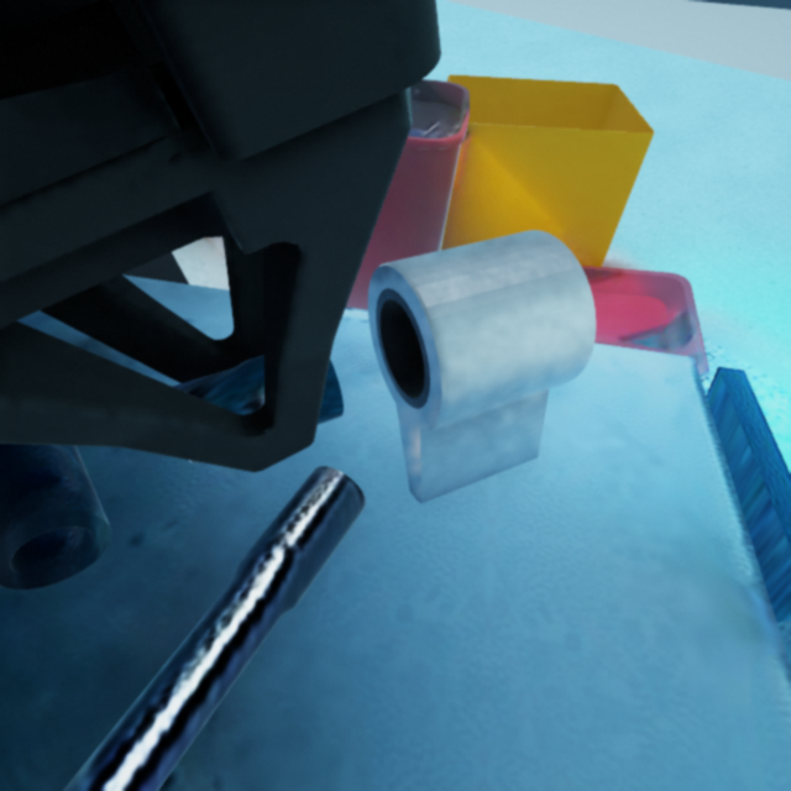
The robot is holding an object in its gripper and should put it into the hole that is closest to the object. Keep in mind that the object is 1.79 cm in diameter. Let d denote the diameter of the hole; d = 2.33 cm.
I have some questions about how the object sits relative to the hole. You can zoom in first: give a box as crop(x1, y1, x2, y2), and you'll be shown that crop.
crop(140, 200, 440, 500)
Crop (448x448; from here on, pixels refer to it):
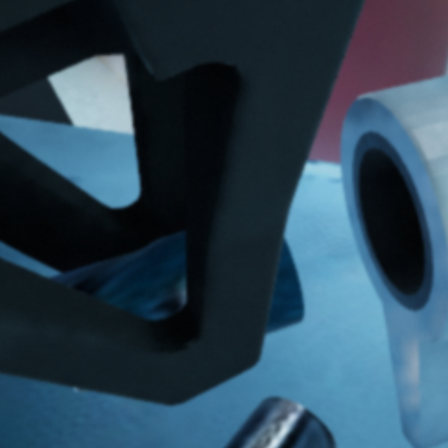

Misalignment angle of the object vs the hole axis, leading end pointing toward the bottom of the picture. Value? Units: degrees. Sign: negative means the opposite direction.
-2

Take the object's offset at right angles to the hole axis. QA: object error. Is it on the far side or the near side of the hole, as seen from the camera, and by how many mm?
Far side, 1.6 mm

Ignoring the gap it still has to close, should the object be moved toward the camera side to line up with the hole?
Yes

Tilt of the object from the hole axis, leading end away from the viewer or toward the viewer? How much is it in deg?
1° toward

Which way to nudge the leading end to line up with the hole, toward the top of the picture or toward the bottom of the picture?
Up

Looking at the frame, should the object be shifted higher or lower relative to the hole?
Higher

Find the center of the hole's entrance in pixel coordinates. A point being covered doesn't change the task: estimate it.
[389, 223]

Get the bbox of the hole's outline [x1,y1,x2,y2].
[358, 148, 425, 295]

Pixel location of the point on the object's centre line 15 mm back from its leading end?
[184, 297]

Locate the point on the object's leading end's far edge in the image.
[271, 268]

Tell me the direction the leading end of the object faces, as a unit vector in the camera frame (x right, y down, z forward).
[0.90, -0.31, 0.30]

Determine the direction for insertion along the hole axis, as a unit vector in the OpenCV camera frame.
[0.90, -0.29, 0.32]

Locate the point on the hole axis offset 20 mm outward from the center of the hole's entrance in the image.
[266, 258]

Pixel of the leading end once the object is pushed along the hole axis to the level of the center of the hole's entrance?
[389, 234]
